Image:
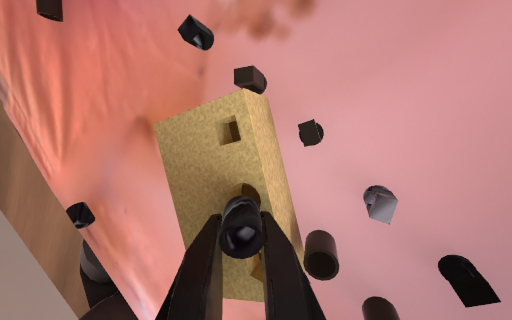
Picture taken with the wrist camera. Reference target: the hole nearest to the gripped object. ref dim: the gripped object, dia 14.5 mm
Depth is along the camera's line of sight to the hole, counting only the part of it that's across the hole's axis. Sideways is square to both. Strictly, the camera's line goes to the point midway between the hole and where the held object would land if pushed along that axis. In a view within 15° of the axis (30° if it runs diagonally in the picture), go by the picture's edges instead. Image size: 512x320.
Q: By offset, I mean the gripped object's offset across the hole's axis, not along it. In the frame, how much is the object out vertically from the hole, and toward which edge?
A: 2 mm, toward the bottom edge
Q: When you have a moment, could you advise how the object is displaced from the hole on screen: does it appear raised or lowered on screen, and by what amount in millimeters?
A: Lowered, 2 mm
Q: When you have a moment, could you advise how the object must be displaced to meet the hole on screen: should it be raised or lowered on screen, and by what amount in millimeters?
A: Raised, 2 mm
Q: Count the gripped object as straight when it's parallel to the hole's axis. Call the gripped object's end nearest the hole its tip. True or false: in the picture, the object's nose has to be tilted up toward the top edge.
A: False
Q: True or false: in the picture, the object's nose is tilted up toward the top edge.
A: True
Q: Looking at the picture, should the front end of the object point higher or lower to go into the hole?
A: lower
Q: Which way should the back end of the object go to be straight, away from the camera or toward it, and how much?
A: Away from the camera, 13 degrees.
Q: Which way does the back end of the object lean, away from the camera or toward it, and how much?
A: Toward the camera, 13 degrees.
